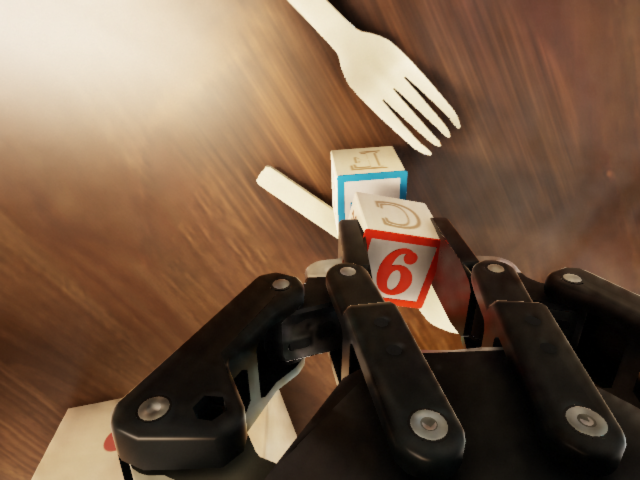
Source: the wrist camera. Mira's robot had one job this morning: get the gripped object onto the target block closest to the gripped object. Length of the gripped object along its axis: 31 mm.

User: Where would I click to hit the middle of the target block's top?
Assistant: [371, 205]
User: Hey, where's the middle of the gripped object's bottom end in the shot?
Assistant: [380, 229]
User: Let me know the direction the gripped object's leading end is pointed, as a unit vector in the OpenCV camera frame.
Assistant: [-0.03, -0.50, 0.86]
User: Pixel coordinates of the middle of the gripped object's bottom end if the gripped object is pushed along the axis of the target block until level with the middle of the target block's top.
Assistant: [377, 217]
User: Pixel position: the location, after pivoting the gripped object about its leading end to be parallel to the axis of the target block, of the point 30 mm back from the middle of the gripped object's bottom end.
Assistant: [394, 270]
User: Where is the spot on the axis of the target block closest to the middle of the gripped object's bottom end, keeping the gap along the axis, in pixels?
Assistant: [375, 216]
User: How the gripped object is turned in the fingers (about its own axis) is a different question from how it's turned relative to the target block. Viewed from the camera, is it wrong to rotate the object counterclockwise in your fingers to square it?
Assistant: No
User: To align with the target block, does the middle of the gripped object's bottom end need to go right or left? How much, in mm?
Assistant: 0 mm
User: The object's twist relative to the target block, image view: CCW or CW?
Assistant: CW
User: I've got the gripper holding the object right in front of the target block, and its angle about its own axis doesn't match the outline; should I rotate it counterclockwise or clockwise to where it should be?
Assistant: Rotate it 15° counterclockwise.
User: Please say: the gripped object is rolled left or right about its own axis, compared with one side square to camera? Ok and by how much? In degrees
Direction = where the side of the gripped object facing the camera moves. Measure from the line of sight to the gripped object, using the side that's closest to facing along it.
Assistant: right, 29°
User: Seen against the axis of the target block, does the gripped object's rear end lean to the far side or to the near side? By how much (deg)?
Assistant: 0°
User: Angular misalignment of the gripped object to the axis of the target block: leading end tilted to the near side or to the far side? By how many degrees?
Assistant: 0°
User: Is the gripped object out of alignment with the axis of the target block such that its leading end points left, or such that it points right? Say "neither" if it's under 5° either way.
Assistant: neither
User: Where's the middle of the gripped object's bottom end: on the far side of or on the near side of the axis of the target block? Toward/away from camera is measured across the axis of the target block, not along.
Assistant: far side
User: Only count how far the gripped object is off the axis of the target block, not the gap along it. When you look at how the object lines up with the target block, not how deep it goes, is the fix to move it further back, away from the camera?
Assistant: No
